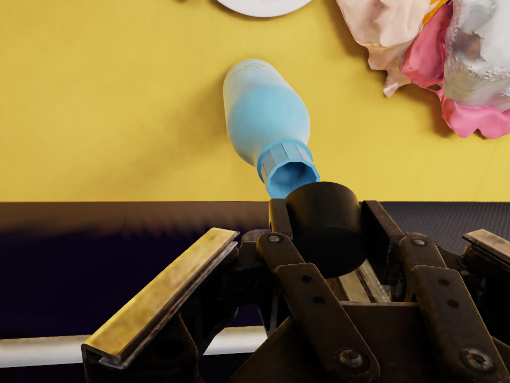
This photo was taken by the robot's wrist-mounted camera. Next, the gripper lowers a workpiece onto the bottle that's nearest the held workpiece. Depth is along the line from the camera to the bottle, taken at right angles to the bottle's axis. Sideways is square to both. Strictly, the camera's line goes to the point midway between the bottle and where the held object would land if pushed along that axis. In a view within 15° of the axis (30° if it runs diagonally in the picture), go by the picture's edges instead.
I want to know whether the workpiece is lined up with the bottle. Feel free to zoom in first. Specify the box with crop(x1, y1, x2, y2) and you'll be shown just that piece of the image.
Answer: crop(220, 110, 420, 310)
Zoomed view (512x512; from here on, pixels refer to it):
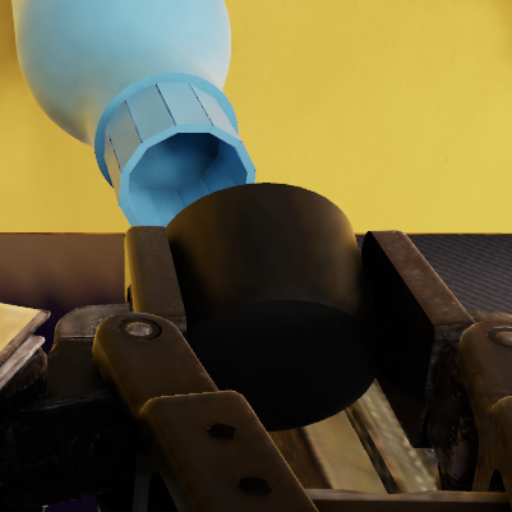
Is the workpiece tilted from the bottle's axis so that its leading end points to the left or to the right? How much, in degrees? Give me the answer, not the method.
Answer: right, 12 degrees
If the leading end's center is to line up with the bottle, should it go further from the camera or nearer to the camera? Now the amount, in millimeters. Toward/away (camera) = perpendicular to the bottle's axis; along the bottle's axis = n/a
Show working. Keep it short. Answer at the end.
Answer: Leading end at (253, 256), bottle at (187, 188)
Gap along the axis ≈ 38.9 mm
Pushed straight on, it lands at (207, 166)
Its miss has a component of 11.2 px nearer to the camera
Scale that way ≈ 3.85 px/mm
Offset = 11.2 / 3.85 = 2.9 mm
So: further, 2.9 mm
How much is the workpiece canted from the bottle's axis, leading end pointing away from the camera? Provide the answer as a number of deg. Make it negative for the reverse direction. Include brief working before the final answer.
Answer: Leading end at (253, 256)
20 mm back along its center line: (267, 340)
If it were straight, that would be at (285, 318)
The difference has a component of 15.1 px further from the camera
At about 4.56 px/mm, that's 15.1 / 4.56 = 3.3 mm
Its back end leans asin(3.3 / 20) = 9° that way, so its leading end points nearer to the camera
So: -9
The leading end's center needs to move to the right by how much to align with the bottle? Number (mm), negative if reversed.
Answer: -6.1
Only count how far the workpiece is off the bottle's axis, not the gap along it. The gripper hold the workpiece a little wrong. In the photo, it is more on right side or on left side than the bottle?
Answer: Right side
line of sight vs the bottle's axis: 30 degrees
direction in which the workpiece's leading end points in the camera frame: [0.01, -0.68, 0.73]
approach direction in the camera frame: [-0.12, -0.48, 0.87]
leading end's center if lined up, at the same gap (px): (230, 281)
